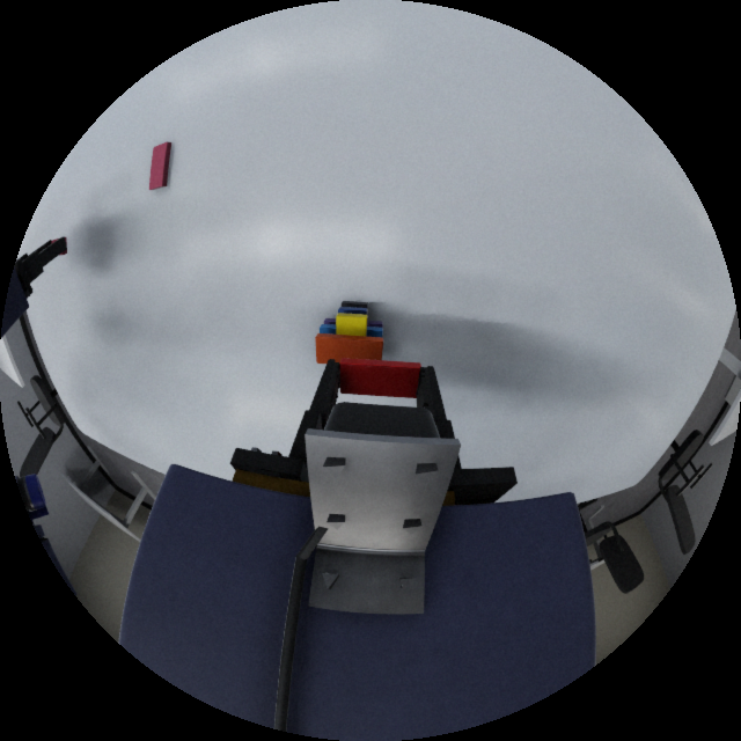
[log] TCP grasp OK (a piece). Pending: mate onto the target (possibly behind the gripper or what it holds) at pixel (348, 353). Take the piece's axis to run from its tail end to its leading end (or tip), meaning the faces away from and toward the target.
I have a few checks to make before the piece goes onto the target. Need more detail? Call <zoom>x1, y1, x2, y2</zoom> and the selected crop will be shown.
<zoom>300, 200, 530, 430</zoom>
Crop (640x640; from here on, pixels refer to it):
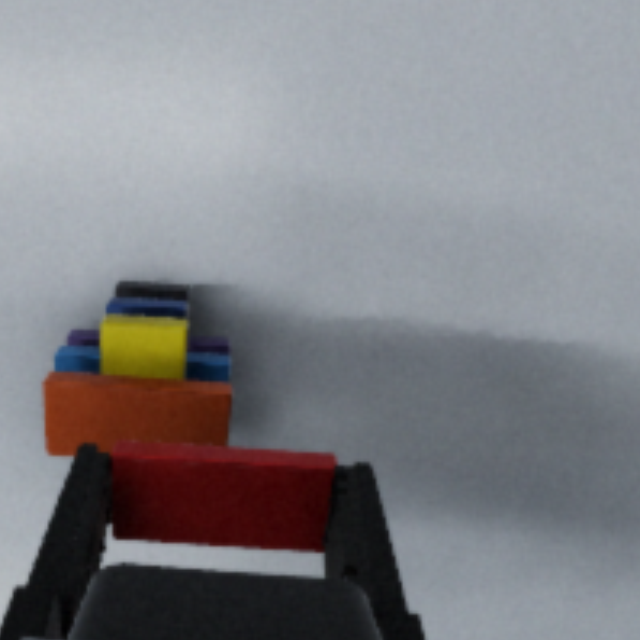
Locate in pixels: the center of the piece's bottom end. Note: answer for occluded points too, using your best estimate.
(223, 488)
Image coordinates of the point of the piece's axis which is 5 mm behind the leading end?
(222, 502)
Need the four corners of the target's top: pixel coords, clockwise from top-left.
(40, 380), (233, 394), (226, 471), (44, 457)
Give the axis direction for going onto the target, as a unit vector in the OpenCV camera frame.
[0.05, -0.53, 0.85]
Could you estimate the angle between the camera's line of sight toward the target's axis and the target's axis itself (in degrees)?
29 degrees
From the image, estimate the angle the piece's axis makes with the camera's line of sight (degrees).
32 degrees
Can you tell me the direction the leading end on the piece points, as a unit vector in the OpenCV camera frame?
[0.06, -0.51, 0.86]
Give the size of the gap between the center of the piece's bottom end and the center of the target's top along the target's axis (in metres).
0.0238 m
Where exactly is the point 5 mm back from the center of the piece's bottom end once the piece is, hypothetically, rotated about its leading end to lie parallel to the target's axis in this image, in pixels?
(222, 502)
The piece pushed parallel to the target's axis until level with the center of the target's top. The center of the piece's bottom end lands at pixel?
(224, 430)
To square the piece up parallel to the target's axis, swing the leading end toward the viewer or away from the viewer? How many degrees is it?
toward, 1 degree
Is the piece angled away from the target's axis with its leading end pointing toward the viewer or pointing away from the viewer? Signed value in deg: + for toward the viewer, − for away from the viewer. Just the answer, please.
-1
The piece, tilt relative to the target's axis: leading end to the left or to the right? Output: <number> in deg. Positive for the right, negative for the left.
0
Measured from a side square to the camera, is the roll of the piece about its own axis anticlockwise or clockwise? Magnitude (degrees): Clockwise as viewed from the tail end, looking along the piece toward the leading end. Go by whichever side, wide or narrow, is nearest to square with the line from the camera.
clockwise, 1 degree
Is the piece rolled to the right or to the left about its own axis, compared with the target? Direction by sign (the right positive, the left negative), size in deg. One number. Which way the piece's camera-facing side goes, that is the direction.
-1
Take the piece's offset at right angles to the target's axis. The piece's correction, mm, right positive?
-20.4 mm
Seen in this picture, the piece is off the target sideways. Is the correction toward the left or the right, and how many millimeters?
Toward the left, 20.4 mm
